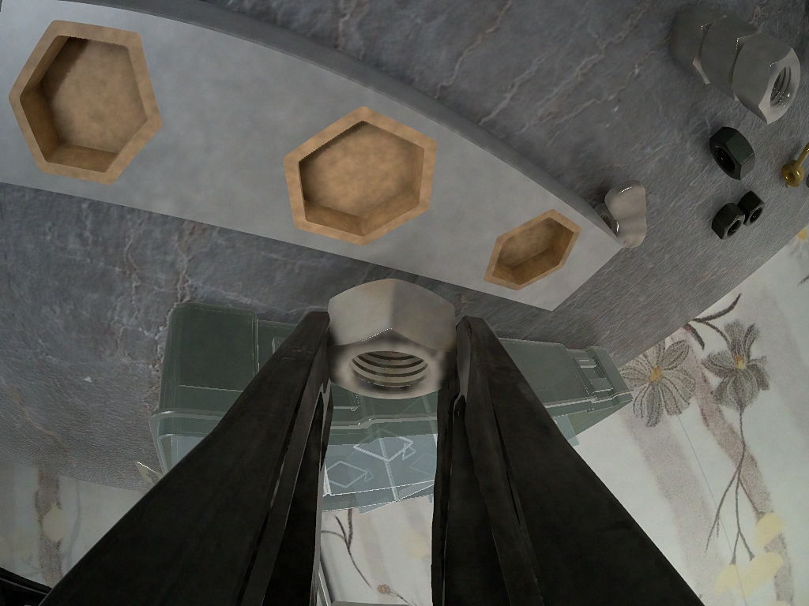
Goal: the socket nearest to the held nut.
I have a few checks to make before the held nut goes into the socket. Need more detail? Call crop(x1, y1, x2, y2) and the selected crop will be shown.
crop(100, 80, 480, 460)
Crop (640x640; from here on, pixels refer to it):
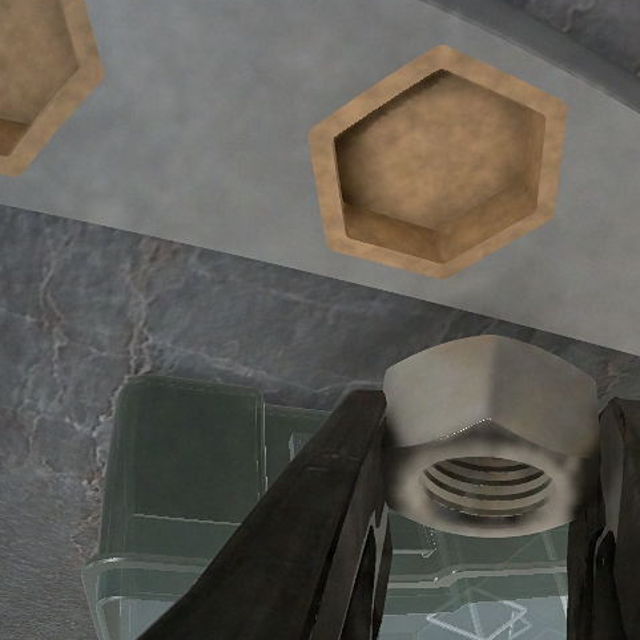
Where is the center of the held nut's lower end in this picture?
x=489, y=400
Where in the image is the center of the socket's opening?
x=441, y=176
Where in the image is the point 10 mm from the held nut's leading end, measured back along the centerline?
x=485, y=473
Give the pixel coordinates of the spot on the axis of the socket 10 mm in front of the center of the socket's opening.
x=457, y=225
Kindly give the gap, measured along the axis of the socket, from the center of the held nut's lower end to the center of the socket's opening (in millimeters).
21.3 mm
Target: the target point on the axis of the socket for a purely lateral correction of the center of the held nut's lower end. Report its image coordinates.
x=479, y=296
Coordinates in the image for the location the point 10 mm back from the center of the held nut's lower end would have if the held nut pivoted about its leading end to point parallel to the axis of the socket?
x=510, y=472
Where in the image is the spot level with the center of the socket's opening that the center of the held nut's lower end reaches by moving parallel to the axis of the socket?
x=455, y=280
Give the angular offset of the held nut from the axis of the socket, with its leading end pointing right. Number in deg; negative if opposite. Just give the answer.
16
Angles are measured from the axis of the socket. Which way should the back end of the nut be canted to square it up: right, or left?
It should be canted right.
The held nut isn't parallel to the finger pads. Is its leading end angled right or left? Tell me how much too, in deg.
0°
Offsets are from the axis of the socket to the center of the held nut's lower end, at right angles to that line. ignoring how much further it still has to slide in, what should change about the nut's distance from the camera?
make it closer
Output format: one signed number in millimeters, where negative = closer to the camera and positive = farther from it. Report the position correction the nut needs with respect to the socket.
-17.9
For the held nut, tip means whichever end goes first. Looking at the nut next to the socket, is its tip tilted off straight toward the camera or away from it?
Its tip is tilted off away from the camera.
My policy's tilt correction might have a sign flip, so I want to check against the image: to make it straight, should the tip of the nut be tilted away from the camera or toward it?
The tip should be tilted toward the camera.
